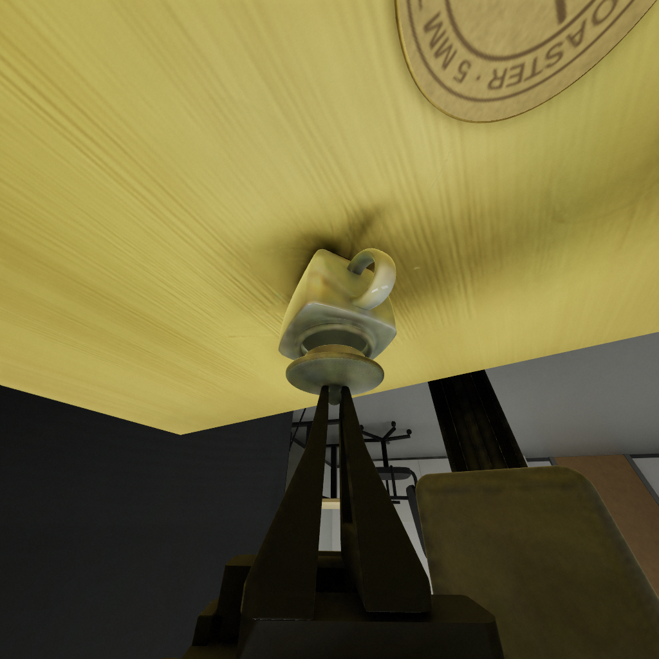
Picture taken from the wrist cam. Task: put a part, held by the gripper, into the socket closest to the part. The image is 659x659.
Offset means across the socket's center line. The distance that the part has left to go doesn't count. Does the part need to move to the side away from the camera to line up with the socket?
No
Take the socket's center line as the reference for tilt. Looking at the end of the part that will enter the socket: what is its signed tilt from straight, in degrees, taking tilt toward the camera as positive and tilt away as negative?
4.3°
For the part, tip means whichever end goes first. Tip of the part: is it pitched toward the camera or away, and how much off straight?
Toward, 4.3°
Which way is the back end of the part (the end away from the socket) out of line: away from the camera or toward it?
Away from the camera
